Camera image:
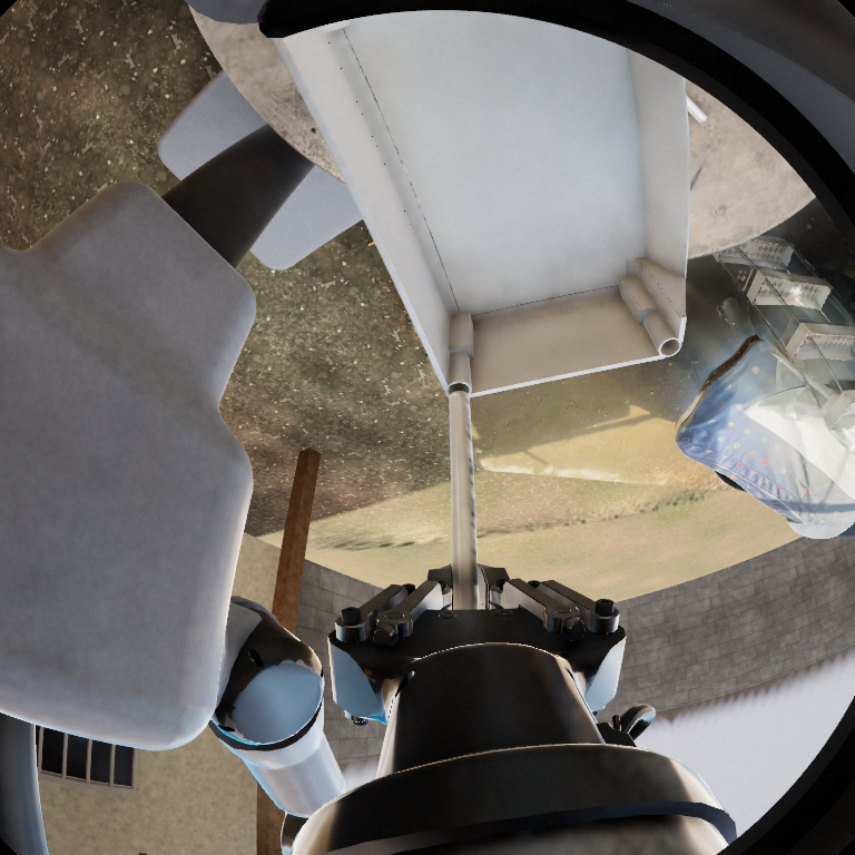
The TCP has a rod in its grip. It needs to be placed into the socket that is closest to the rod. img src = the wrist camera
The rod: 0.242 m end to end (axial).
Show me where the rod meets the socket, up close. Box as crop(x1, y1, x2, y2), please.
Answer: crop(400, 370, 520, 490)
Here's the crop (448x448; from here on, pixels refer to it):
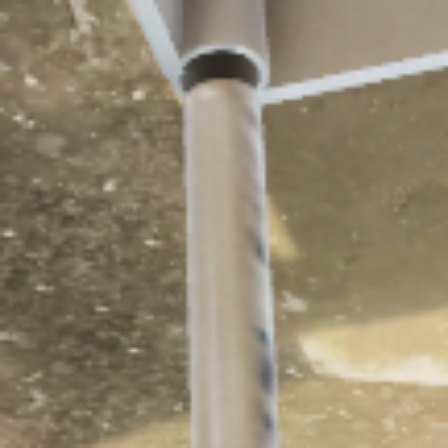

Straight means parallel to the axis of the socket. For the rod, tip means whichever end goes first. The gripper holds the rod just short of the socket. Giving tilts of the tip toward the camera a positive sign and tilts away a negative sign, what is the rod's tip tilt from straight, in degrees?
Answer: +4°

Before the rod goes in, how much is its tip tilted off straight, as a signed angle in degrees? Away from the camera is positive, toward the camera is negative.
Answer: -4°

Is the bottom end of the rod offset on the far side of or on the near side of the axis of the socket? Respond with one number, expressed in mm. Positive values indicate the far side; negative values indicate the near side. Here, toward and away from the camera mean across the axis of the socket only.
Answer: 3.8
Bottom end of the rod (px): (222, 101)
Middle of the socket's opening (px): (220, 78)
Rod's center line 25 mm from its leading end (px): (226, 213)
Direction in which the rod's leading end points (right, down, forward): [0.01, -0.83, 0.55]
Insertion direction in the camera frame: [0.01, -0.80, 0.60]
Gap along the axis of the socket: 2.6 mm
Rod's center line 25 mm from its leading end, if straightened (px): (228, 208)
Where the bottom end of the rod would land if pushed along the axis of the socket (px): (221, 91)
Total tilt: 4°
